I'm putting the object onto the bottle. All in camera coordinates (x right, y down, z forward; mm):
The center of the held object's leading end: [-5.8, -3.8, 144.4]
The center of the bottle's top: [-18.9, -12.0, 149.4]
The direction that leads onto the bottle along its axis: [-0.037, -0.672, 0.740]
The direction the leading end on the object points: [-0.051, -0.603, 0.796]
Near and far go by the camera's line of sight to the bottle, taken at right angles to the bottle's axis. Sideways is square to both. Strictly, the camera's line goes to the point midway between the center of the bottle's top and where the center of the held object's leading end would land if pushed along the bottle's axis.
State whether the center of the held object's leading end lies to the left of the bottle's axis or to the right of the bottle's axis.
Right
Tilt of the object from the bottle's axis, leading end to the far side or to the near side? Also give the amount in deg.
Far side, 5°
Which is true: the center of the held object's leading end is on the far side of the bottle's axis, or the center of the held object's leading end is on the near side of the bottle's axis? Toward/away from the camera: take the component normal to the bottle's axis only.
Far side
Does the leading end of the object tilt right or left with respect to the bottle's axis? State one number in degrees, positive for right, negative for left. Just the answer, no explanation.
0
